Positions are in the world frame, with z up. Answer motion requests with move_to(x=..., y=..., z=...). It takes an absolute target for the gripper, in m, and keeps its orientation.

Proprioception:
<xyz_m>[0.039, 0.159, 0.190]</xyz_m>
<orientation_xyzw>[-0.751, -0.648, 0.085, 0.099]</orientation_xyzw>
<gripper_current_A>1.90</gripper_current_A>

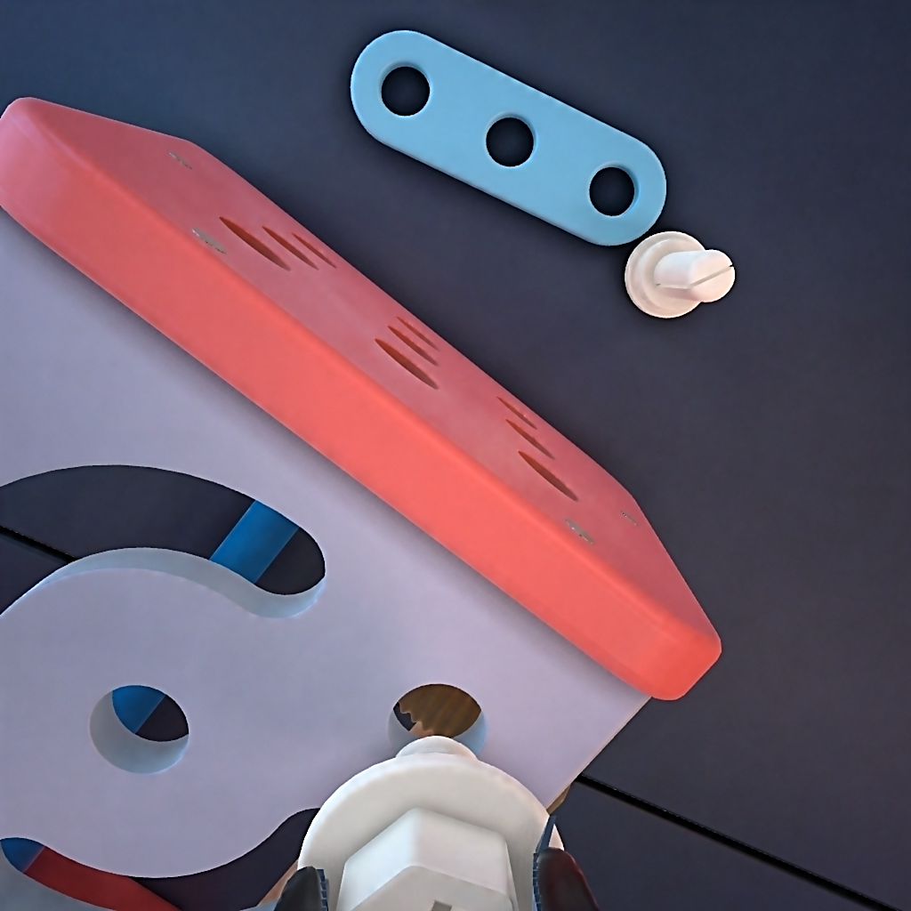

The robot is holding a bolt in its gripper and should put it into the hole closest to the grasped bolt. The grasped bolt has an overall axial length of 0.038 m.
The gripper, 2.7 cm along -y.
move_to(x=0.039, y=0.132, z=0.190)
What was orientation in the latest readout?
[-0.751, -0.648, 0.085, 0.099]
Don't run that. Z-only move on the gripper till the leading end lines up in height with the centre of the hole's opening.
move_to(x=0.039, y=0.159, z=0.185)
